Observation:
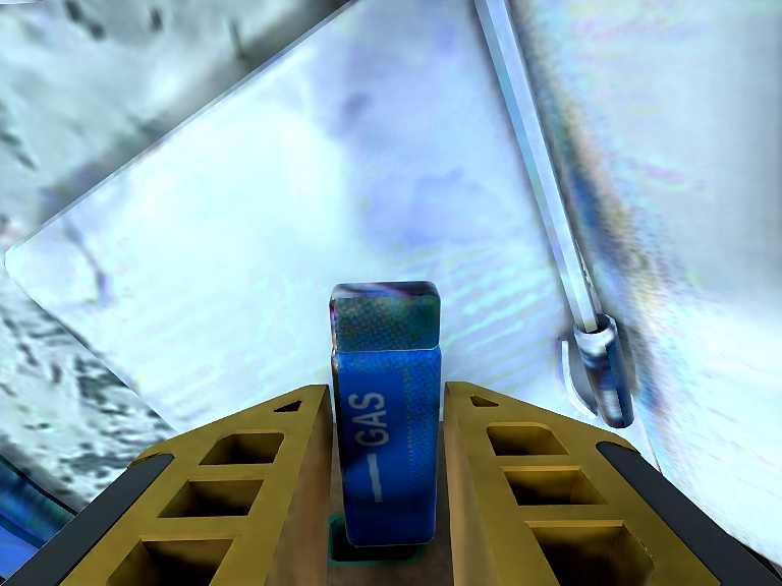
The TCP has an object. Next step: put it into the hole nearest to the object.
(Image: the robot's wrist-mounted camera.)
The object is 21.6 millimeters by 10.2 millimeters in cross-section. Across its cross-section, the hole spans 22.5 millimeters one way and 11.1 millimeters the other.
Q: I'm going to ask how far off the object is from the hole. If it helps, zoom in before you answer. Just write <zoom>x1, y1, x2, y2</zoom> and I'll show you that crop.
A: <zoom>150, 146, 590, 586</zoom>
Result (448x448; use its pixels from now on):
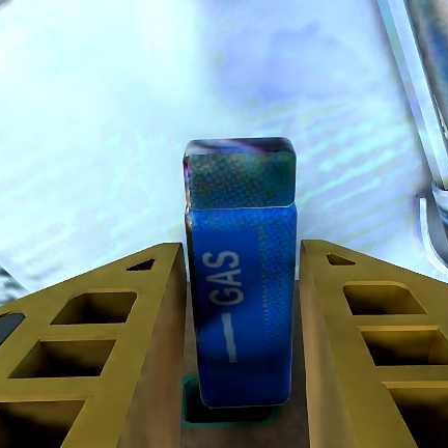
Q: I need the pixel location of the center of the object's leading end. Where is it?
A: [245, 392]
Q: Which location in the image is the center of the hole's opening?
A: [226, 398]
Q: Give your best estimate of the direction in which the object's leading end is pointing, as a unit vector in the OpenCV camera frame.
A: [0.02, 0.91, 0.41]
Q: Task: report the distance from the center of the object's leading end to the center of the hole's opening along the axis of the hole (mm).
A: 2.8
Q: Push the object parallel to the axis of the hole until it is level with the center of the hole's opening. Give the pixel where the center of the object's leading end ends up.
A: [245, 399]
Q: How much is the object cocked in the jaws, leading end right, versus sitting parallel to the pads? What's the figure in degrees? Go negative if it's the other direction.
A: 0
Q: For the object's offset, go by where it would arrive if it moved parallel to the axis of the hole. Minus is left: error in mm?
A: 4.7 mm
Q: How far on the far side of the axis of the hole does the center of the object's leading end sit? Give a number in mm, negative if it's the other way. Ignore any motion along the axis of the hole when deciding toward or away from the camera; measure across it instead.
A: -0.2
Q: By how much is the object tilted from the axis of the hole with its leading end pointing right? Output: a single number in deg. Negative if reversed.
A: +1
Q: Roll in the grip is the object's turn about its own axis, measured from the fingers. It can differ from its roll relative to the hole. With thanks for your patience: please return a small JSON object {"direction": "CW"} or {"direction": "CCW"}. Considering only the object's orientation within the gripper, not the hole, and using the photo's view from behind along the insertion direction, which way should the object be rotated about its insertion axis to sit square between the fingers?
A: {"direction": "CW"}
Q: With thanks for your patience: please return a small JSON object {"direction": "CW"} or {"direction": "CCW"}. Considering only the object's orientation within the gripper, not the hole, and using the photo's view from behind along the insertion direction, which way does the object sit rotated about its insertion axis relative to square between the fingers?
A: {"direction": "CCW"}
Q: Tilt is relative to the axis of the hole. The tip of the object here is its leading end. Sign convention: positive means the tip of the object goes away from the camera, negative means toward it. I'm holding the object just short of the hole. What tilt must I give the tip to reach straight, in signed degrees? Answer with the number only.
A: 6
